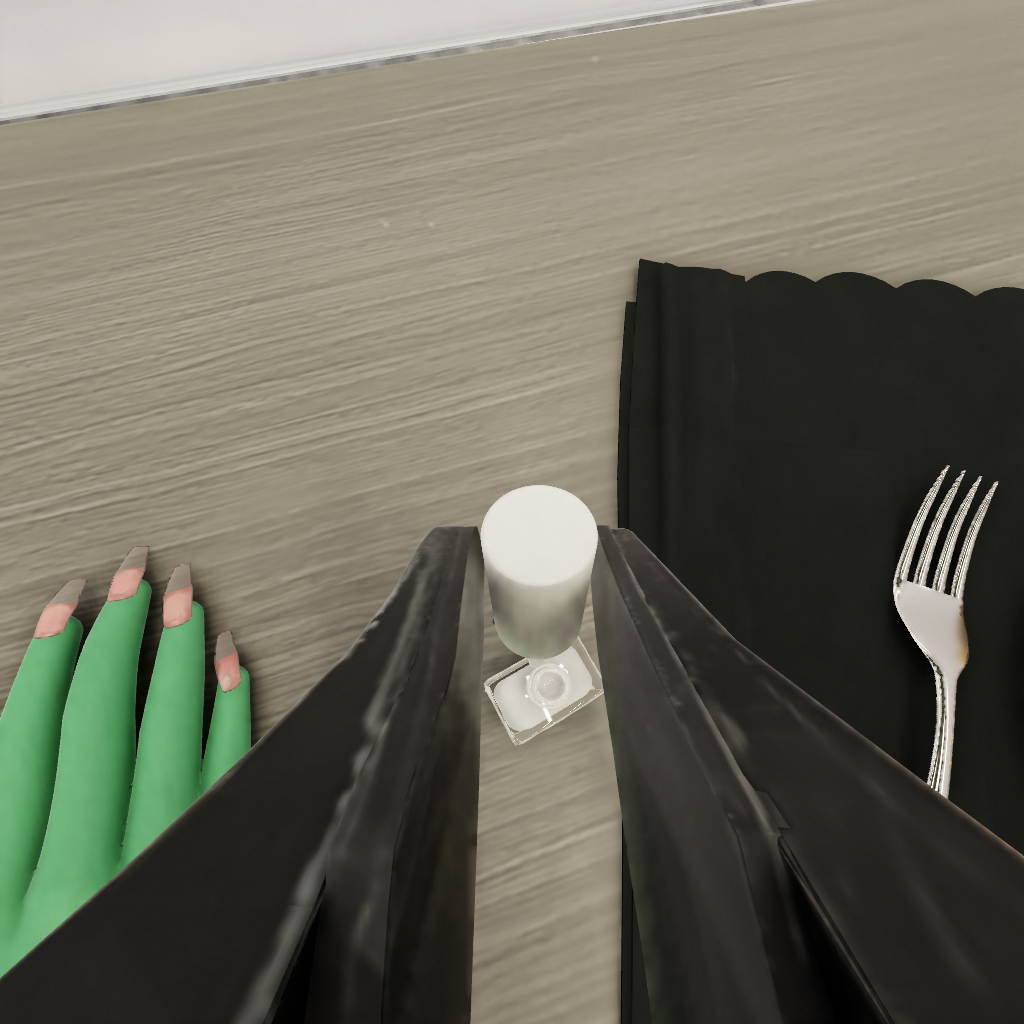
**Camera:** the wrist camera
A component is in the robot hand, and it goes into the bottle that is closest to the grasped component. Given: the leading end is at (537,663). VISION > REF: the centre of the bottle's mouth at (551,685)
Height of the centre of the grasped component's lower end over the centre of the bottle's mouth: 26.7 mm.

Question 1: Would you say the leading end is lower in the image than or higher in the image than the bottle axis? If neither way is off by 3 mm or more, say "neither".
Higher
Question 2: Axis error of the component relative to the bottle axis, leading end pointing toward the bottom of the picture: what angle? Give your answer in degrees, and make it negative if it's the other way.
14
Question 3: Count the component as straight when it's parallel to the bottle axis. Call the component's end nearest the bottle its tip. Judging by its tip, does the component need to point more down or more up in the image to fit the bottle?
up
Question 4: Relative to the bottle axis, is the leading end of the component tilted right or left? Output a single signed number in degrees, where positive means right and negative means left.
4
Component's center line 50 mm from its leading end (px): (538,557)
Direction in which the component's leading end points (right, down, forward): [0.04, 0.55, 0.84]
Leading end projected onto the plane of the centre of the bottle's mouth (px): (529,668)
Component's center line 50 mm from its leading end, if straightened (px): (568,641)
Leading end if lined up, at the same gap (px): (564,683)
